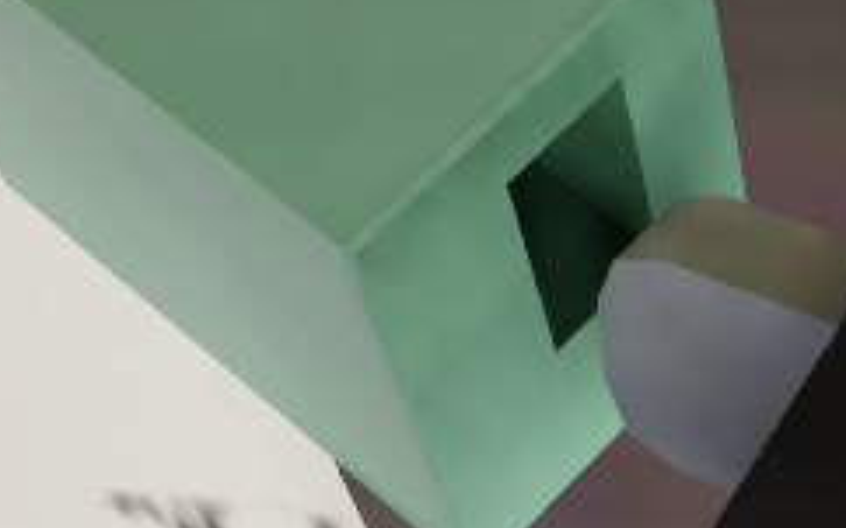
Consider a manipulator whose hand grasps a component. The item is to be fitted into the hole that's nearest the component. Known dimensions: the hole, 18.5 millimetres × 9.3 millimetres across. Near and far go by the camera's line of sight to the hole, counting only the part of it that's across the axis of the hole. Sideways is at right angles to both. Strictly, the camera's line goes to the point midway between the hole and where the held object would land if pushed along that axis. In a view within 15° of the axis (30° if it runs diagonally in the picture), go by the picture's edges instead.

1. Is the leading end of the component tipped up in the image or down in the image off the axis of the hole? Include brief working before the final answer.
Leading end at (633, 307)
10 mm back along its center line: (775, 363)
If it were straight, that would be at (758, 399)
The difference has a component of 39.6 px up in the image
At about 17.37 px/mm, that's 39.6 / 17.37 = 2.3 mm
Its rear end leans asin(2.3 / 10) = 13° that way, so its leading end points down in the image
Answer: down

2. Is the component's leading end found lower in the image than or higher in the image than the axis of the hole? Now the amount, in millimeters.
2.6 mm lower

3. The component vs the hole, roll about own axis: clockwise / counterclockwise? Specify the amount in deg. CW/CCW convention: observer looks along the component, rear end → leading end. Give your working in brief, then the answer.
Across its leading end, its midline runs from (600, 340) to (664, 275)
Matched to the hole, that would run from (603, 351) to (662, 264)
So it's rolled about 17° clockwise
Answer: 17° clockwise

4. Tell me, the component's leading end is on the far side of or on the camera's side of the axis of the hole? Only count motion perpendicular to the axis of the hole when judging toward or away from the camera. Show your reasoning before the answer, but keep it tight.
Leading end at (633, 307), hole at (587, 219)
Gap along the axis ≈ 2.8 mm
Pushed straight in, it lands at (599, 282)
Its miss has a component of 46.3 px away from the camera
Scale that way ≈ 7.61 px/mm
Offset = 46.3 / 7.61 = 6.1 mm
Answer: far side
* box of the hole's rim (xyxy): [506, 75, 659, 353]
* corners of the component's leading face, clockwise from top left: (593, 252), (658, 189), (670, 358), (607, 423)
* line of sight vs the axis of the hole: 63°
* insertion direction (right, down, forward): [-0.75, -0.47, 0.46]
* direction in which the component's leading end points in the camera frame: [-0.85, -0.26, 0.46]
